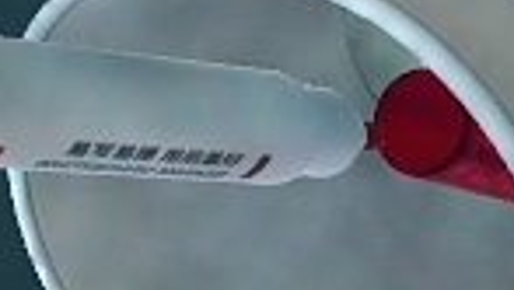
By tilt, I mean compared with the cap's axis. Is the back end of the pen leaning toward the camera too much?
Yes
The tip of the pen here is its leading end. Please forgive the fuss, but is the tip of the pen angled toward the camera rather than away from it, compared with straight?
No
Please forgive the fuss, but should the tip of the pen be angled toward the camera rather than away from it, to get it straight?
Yes
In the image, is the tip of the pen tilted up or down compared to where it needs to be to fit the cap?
up
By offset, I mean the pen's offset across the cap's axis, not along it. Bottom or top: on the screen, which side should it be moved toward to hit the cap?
top
